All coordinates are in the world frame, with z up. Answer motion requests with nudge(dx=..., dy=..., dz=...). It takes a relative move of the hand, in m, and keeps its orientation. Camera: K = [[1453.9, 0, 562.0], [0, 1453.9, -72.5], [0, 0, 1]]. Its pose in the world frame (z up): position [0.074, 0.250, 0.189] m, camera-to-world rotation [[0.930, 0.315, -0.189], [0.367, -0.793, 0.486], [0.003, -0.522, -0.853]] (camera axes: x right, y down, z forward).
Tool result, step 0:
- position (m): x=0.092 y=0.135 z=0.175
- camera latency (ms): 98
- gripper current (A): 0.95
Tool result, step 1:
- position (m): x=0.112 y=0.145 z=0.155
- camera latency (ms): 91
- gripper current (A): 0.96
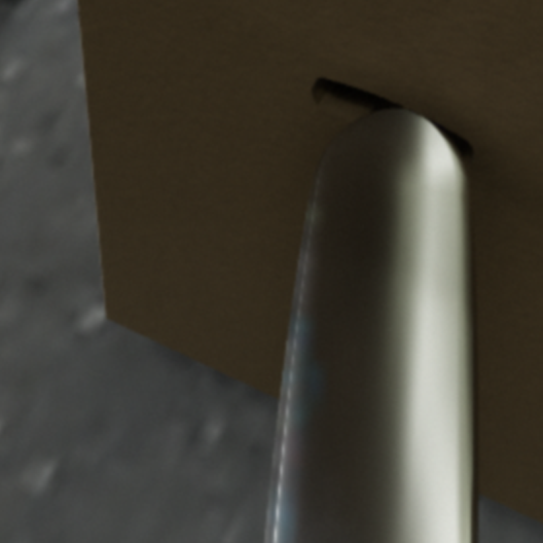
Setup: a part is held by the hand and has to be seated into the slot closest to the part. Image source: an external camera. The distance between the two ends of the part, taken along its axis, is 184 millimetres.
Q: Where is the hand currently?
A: x=0.112 y=0.145 z=0.155

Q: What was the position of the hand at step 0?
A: x=0.092 y=0.135 z=0.175

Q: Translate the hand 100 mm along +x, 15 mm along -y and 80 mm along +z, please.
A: nudge(dx=0.100, dy=-0.015, dz=0.080)

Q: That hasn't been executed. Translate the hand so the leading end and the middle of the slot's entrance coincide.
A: nudge(dx=-0.001, dy=0.000, dz=-0.002)
